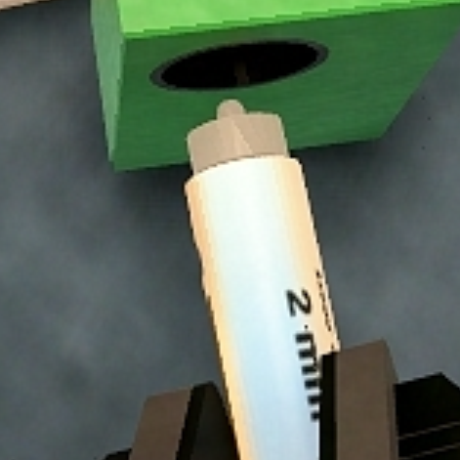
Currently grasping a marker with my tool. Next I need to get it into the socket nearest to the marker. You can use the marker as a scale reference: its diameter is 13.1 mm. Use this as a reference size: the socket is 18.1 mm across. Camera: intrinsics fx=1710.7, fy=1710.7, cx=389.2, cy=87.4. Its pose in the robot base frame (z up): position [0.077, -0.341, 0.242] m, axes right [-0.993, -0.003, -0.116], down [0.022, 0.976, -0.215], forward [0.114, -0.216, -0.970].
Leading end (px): (228, 100)
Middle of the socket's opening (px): (240, 66)
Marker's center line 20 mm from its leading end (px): (262, 269)
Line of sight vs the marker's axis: 72°
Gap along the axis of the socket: 4 mm
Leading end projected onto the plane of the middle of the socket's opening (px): (223, 69)
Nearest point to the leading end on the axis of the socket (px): (244, 97)

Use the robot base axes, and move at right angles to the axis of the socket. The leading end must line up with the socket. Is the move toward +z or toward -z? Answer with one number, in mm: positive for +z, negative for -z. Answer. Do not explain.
0

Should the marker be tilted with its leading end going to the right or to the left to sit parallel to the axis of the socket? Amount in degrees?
Right, 3°

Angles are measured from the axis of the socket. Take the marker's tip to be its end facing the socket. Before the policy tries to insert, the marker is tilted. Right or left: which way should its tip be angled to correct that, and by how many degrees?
Right, 3 degrees

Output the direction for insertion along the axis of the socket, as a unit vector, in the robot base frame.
[0.17, -0.99, 0.00]

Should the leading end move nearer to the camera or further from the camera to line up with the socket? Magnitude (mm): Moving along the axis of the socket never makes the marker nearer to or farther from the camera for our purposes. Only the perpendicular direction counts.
0 mm

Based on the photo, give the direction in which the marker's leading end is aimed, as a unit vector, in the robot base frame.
[0.23, -0.97, -0.06]
